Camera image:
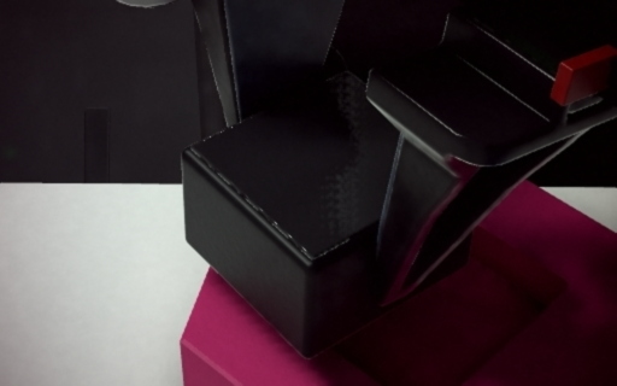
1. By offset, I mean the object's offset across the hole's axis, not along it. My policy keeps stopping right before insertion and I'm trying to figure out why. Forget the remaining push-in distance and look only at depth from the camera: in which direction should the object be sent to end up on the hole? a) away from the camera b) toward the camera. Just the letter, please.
b
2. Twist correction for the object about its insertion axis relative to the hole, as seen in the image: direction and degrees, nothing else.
counterclockwise 8°
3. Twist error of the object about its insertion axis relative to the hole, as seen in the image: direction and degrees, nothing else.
clockwise 8°
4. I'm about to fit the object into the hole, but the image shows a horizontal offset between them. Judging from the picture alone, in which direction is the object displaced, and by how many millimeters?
Left, 21.6 mm.
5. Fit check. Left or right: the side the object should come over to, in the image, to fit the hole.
Right
